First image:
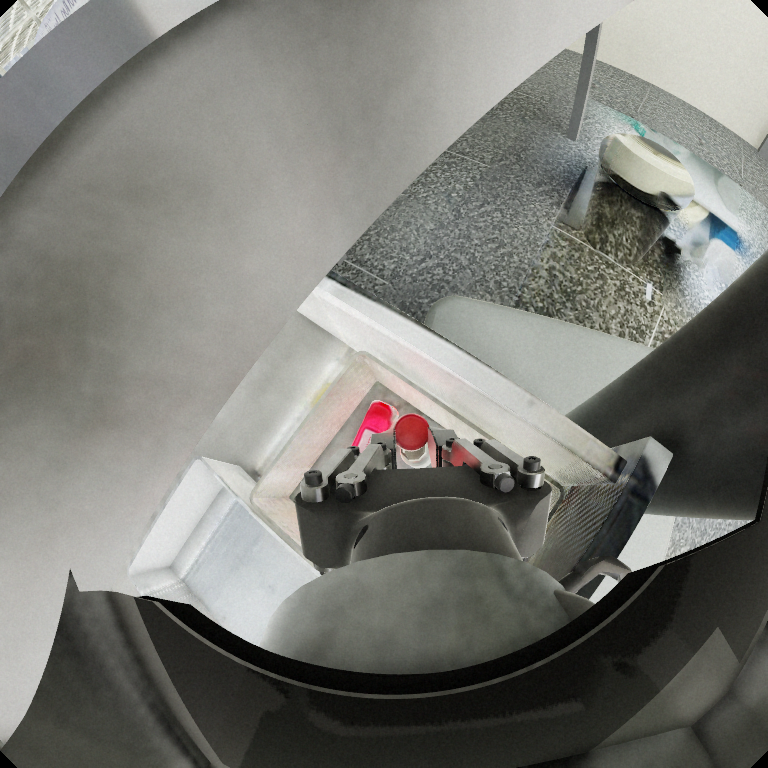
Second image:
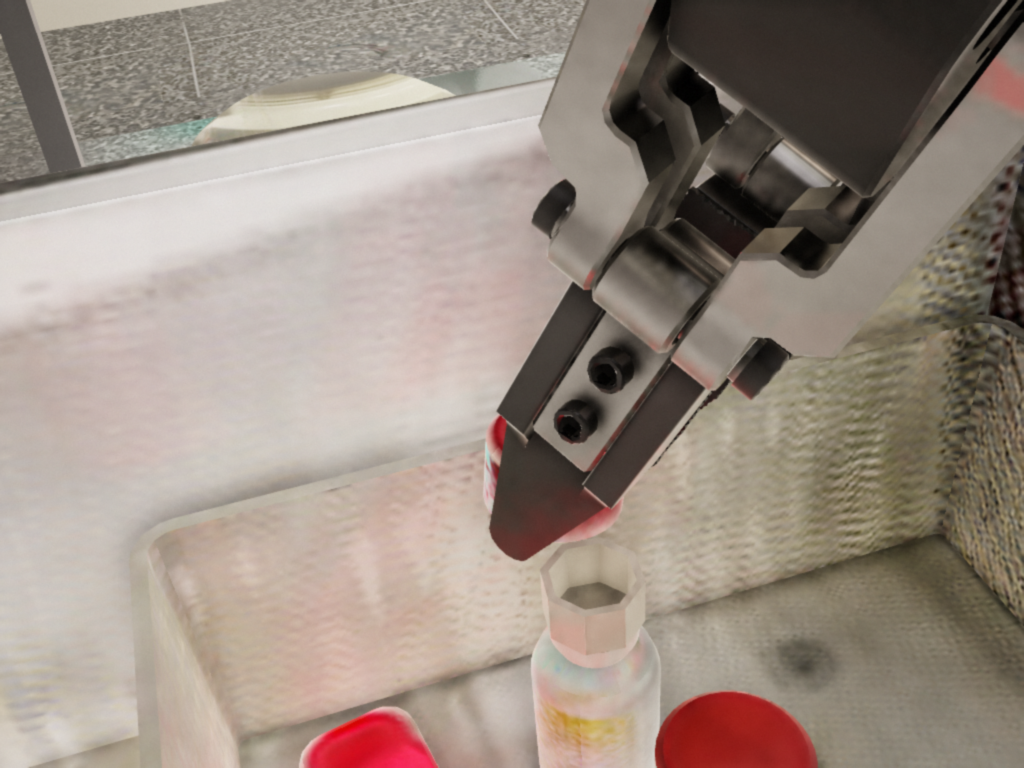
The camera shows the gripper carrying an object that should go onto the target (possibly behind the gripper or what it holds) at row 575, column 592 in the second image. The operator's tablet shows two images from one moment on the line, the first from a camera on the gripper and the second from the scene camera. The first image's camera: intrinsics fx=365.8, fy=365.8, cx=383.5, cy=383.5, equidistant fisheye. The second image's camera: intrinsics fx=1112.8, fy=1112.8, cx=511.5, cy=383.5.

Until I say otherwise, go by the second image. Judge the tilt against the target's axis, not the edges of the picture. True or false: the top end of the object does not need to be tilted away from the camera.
True
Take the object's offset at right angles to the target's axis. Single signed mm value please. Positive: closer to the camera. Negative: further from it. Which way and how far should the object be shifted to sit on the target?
4
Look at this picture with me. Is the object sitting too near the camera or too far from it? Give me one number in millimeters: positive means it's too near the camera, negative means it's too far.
-4 mm
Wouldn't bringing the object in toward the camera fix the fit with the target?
Yes
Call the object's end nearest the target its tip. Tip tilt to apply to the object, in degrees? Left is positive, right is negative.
-7°
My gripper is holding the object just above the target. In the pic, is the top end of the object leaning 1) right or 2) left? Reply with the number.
1
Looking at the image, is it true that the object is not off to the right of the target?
Yes
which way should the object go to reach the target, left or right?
right
